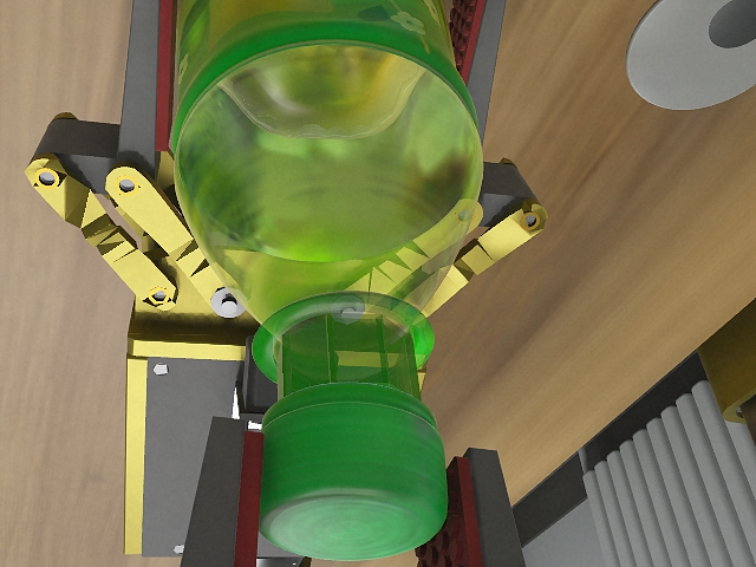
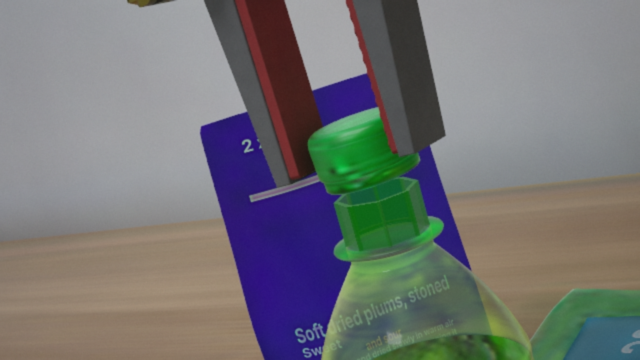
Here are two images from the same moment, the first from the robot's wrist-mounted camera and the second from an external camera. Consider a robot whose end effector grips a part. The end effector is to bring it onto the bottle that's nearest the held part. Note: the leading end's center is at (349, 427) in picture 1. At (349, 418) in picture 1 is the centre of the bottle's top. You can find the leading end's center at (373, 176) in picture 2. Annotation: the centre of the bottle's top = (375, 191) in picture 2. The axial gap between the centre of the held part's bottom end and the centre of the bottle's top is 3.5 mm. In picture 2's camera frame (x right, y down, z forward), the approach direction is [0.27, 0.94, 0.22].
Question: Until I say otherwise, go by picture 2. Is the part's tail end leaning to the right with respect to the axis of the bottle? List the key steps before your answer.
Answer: Leading end at (373, 176)
10 mm back along its center line: (362, 143)
If it were straight, that would be at (364, 143)
The difference has a component of 2.5 px to the left
At about 3.54 px/mm, that's 2.5 / 3.54 = 0.7 mm
Its tail end leans asin(0.7 / 10) = 4° that way, so its leading end points to the right
Answer: No
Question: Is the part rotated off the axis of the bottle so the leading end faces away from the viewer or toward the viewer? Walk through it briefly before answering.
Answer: If it were straight, the part would be seen about 77° from end-on
It's seen about 79° from end-on
Its tail end leans 79 - 77 = 2° away from the viewer, so its leading end points toward the viewer
Answer: Toward
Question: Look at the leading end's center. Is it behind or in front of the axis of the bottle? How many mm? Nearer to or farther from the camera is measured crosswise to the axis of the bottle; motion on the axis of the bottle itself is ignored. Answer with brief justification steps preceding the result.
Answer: Picture 2: leading end at (373, 176), bottle at (375, 191)
Picture 1: leading end at (349, 427), bottle at (349, 418)
Let g be the gap along the axis, d the offset away from picture 2's camera, and s the offset to the right in picture 2
s ≈ 0.6 mm
In picture 2 it looks 4.3 mm out along the axis: 0.97 g + 0.24 d = 4.3
In picture 1 it looks 1.4 mm out along the axis: 0.88 g - 0.47 d - 0.09 s = 1.4
Solving: g = 3.6 mm, d = 3.6 mm
Answer: Behind, 3.6 mm
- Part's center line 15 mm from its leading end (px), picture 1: (348, 516)
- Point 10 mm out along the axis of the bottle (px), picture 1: (353, 474)
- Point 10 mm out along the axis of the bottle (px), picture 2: (366, 158)
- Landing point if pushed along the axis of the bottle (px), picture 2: (376, 188)
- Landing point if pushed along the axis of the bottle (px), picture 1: (348, 408)
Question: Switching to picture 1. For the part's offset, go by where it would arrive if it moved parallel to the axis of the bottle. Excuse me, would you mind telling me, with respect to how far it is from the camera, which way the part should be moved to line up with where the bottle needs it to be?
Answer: Farther from the camera
